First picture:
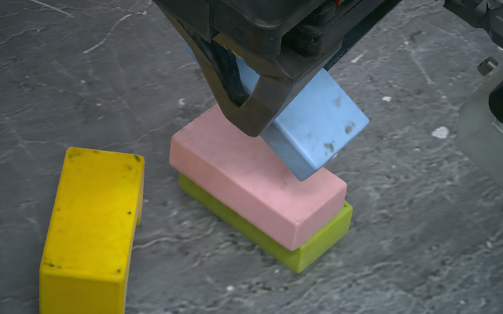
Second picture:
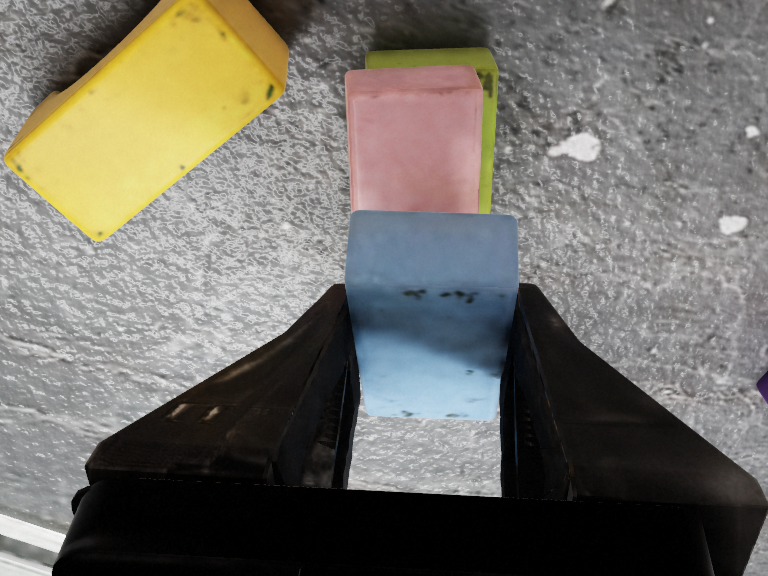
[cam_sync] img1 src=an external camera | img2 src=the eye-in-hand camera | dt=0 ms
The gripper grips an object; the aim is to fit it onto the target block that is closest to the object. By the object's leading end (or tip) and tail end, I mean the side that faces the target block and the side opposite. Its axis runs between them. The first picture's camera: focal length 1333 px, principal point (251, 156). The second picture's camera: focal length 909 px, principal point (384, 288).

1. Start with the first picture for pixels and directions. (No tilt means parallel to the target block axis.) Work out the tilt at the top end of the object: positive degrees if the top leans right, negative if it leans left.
+17.7°
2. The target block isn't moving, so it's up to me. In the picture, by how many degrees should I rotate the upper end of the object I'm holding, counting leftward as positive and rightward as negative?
17.7°
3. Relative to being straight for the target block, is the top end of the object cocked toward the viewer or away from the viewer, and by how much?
Toward the viewer, 22.8°
